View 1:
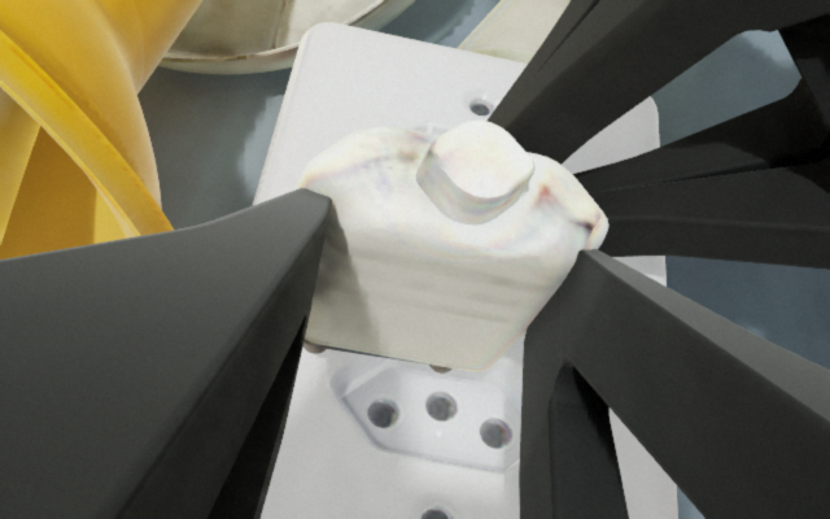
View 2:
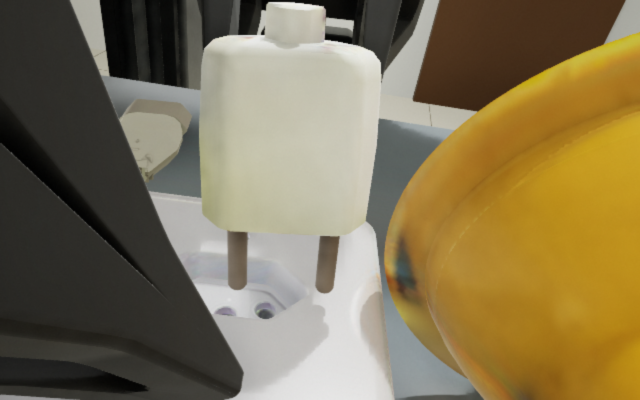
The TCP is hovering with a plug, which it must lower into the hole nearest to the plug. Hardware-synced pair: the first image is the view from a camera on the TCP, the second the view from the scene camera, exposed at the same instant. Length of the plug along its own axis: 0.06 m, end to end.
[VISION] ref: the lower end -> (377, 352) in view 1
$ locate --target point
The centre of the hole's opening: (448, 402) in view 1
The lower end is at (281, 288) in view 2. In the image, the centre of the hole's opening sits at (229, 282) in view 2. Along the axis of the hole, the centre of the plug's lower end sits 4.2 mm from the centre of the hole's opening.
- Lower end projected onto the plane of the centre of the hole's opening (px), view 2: (279, 301)
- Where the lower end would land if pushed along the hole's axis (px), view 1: (374, 364)
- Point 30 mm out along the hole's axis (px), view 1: (494, 312)
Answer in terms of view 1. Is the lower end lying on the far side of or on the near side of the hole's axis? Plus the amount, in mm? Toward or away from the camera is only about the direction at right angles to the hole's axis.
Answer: Far side, 1 mm
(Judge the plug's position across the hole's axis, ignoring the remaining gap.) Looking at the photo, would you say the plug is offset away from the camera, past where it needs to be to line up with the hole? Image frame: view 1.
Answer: Yes
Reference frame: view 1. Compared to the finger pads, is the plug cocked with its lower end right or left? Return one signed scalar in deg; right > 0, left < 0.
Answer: -1
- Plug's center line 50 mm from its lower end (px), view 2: (293, 66)
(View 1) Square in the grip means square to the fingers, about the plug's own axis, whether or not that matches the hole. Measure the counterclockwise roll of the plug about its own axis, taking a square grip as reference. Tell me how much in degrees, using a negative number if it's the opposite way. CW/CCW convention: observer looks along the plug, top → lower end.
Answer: 3
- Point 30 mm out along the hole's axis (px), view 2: (232, 177)
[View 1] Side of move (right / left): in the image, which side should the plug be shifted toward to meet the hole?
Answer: Right
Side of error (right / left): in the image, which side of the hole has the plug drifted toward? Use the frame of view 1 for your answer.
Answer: Left
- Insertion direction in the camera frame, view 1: [-0.16, 0.53, 0.83]
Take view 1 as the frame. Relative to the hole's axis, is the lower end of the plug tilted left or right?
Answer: Left
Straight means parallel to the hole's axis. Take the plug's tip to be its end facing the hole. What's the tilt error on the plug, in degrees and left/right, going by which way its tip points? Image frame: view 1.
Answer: 5° left
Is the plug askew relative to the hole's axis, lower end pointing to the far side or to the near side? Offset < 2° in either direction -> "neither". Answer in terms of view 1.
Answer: Far side
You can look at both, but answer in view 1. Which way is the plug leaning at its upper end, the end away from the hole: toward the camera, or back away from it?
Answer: Toward the camera
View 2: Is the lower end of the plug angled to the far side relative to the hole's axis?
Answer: No
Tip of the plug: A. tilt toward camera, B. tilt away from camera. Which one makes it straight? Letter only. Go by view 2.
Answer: B
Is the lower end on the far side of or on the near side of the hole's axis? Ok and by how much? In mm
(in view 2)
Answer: Near side, 5 mm
